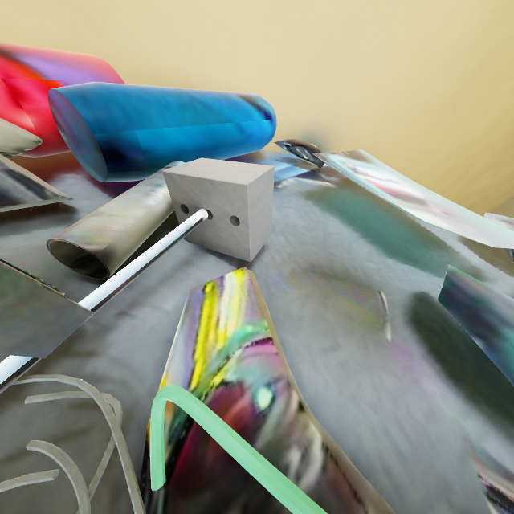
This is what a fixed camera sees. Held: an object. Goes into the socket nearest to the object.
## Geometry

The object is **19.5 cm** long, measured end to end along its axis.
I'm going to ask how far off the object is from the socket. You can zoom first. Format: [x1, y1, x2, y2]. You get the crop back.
[150, 160, 250, 260]
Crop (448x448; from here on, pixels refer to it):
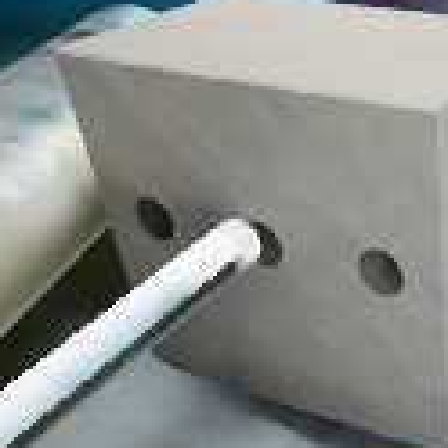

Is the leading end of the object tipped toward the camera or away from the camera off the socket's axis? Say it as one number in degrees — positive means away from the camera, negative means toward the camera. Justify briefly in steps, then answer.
Leading end at [244, 237]
30 mm back along its center line: [119, 337]
If it were straight, that would be at [113, 324]
The difference has a component of 4.8 px away from the camera
At about 3.66 px/mm, that's 4.8 / 3.66 = 1.3 mm
Its back end leans asin(1.3 / 30) = 2° that way, so its leading end points toward the camera
So: -2

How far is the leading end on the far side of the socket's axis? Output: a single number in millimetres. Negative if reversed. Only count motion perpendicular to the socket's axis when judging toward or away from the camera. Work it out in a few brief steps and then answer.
Leading end at [244, 237], socket at [261, 244]
Gap along the axis ≈ 1.0 mm
Pushed straight in, it lands at [248, 235]
Its miss has a component of 5.3 px away from the camera
Scale that way ≈ 3.89 px/mm
Offset = 5.3 / 3.89 = 1.4 mm
So: 1.4

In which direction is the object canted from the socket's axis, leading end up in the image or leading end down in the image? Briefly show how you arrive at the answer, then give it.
Leading end at [244, 237]
30 mm back along its center line: [119, 337]
If it were straight, that would be at [113, 324]
The difference has a component of 14.7 px down in the image
At about 7.28 px/mm, that's 14.7 / 7.28 = 2.0 mm
Its back end leans asin(2.0 / 30) = 4° that way, so its leading end points up in the image
So: Up

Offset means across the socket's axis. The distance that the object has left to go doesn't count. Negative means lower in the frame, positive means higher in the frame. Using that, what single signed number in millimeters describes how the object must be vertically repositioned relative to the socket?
-2.4 mm

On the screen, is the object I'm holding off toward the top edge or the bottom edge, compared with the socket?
top

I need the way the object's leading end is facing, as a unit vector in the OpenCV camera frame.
[0.43, -0.65, 0.63]

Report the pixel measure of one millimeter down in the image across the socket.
6.2

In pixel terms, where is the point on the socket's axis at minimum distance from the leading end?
[257, 247]
